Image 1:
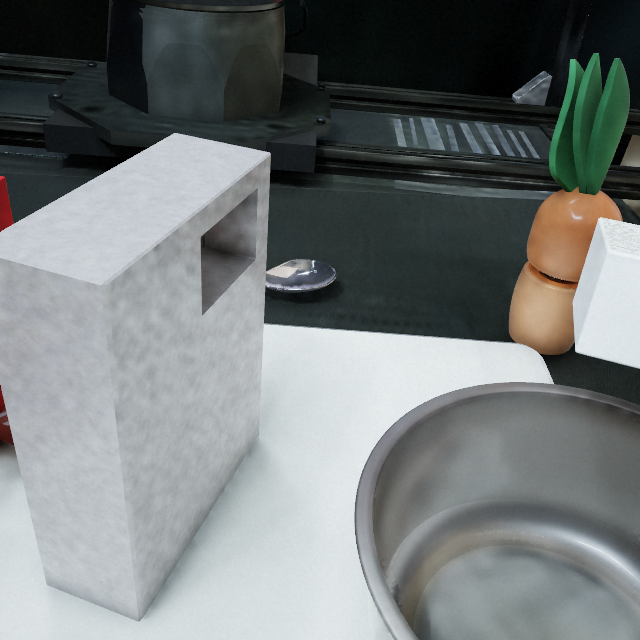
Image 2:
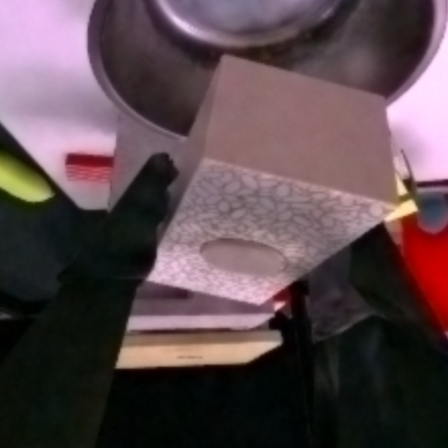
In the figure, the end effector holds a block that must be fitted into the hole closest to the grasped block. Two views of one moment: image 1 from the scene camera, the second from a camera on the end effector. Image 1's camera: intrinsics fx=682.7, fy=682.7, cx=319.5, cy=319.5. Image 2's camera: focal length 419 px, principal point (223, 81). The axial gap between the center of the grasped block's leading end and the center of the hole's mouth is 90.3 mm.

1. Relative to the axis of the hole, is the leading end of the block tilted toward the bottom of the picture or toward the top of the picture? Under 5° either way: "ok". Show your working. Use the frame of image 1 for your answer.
Leading end at (587, 280)
10 mm back along its center line: (634, 290)
If it were straight, that would be at (634, 290)
The difference has a component of 0.1 px toward the top of the picture
At about 4.58 px/mm, that's 0.1 / 4.58 = 0.0 mm
Its tail end leans asin(0.0 / 10) = 0° that way
Answer: ok
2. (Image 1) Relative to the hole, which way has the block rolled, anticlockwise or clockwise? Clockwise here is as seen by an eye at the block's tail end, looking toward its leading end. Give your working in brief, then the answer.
Across its leading end, its midline runs from (573, 325) to (602, 231)
Matched to the hole, that would run from (573, 321) to (603, 234)
So it's rolled about 11° clockwise
Answer: Clockwise
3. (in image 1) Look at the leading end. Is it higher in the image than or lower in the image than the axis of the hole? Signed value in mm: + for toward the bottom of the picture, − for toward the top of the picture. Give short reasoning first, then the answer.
Leading end at (587, 280), hole at (231, 249)
Gap along the axis ≈ 90.3 mm
Pushed straight in, it lands at (222, 196)
Its miss has a component of 48.9 px toward the top of the picture
Scale that way ≈ 3.79 px/mm
Offset = 48.9 / 3.79 = 12.9 mm
Answer: -12.9
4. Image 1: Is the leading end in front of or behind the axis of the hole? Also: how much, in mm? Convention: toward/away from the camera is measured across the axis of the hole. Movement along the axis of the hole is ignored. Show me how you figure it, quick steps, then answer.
Image 1: leading end at (587, 280), hole at (231, 249)
Image 2: leading end at (208, 251), hole at (157, 272)
Let g be the gap along the axis, d the offset away from image 1's camera, and s the offset downward in image 1
s ≈ -12.9 mm
In image 1 it looks 78.5 mm out along the axis: 0.93 g + 0.38 d + 0.01 s = 78.5
In image 2 it looks 11.4 mm across the axis (right is positive): -0.99 d + 0.13 s = 11.4
Solving: g = 89.9 mm, d = -13.2 mm
Answer: In front, 13.2 mm
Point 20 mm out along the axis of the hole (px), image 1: (298, 266)
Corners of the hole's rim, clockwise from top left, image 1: (200, 236), (257, 187), (255, 259), (202, 316)
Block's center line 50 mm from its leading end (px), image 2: (258, 175)
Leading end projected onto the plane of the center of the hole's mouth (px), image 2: (167, 313)
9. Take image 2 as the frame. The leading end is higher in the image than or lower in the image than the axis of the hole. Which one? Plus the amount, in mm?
Lower, 17.3 mm
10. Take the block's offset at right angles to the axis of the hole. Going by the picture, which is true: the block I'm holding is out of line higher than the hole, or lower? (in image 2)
lower
